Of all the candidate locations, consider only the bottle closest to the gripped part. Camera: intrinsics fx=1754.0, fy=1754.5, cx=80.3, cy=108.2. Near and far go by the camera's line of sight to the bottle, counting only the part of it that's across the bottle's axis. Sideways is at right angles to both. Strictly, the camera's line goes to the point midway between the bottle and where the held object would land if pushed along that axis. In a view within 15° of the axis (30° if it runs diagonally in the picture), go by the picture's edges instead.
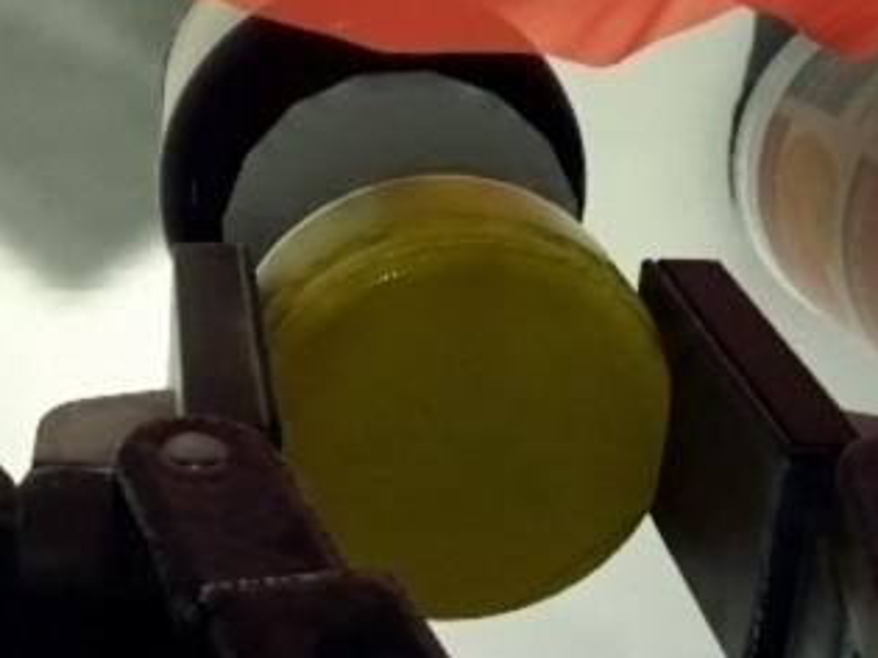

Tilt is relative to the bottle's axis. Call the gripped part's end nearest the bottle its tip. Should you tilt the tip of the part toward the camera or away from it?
away
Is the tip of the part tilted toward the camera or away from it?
toward
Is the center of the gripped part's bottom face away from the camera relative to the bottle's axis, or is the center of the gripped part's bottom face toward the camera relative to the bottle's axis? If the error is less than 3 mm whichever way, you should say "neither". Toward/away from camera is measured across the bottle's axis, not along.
Away
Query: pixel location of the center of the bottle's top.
[400, 247]
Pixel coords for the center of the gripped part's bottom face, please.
[429, 362]
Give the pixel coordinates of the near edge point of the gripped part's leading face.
[346, 195]
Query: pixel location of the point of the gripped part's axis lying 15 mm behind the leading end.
[458, 444]
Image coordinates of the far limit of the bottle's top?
[474, 402]
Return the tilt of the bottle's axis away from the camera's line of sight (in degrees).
15.8°
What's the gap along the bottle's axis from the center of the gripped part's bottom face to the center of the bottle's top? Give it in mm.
8.1 mm
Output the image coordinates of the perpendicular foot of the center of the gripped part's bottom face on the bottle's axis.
[410, 267]
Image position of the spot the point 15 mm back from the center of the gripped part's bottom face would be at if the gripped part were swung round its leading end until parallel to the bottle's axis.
[453, 414]
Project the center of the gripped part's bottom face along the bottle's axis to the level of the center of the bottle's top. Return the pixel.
[418, 337]
